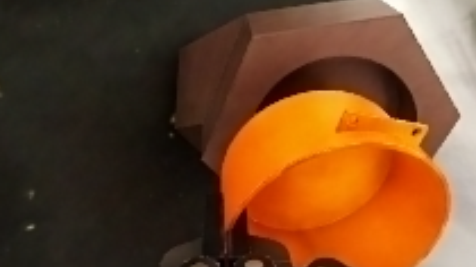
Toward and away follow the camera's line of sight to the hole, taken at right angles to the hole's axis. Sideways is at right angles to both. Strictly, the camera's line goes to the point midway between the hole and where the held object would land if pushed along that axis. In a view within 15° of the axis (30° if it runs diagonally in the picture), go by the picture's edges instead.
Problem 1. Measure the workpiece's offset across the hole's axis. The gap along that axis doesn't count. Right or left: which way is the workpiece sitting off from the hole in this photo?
left

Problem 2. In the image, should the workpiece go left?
No

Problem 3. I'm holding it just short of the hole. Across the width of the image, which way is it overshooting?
To the left.

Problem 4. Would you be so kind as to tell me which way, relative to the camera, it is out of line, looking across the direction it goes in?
Toward the camera

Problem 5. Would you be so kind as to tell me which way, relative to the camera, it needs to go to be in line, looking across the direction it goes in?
Away from the camera

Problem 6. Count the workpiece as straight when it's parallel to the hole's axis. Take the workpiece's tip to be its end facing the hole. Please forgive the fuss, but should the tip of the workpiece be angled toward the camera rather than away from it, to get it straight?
No
